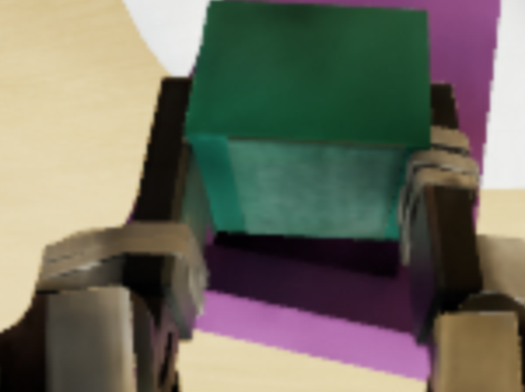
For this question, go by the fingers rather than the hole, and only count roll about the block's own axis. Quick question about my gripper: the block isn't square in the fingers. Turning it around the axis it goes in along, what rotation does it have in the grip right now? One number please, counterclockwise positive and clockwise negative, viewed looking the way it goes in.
-2°

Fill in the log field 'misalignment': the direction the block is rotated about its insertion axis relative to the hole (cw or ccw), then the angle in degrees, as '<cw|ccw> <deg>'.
ccw 10

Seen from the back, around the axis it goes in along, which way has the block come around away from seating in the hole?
Counterclockwise

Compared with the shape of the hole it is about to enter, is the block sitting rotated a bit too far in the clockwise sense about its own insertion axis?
No

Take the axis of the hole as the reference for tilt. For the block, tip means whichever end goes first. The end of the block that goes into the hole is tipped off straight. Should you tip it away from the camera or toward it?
toward

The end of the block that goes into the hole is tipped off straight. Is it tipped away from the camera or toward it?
away

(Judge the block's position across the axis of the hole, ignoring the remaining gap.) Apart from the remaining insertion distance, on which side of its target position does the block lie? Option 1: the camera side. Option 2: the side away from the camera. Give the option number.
2

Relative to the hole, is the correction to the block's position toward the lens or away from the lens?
Toward the lens
